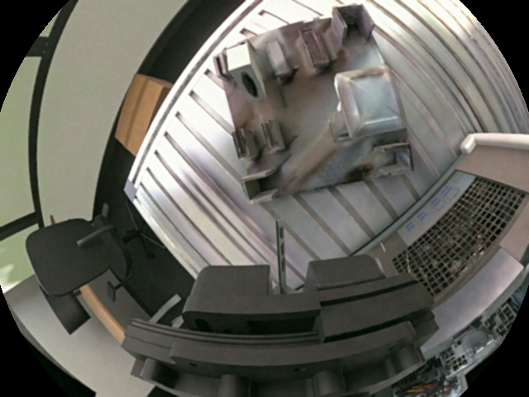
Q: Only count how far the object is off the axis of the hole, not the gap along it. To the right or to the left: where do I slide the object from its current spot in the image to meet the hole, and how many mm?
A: To the left, 6.0 mm
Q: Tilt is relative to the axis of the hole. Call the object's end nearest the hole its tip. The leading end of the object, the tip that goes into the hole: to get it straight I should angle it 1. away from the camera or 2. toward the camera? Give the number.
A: 1
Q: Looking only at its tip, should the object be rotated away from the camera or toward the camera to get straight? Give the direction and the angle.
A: Away from the camera, 3.0°
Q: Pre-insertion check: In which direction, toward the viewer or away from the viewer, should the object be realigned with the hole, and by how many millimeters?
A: Toward the viewer, 7.7 mm
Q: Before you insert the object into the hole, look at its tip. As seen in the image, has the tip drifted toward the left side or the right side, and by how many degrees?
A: The right side, 5.5 degrees
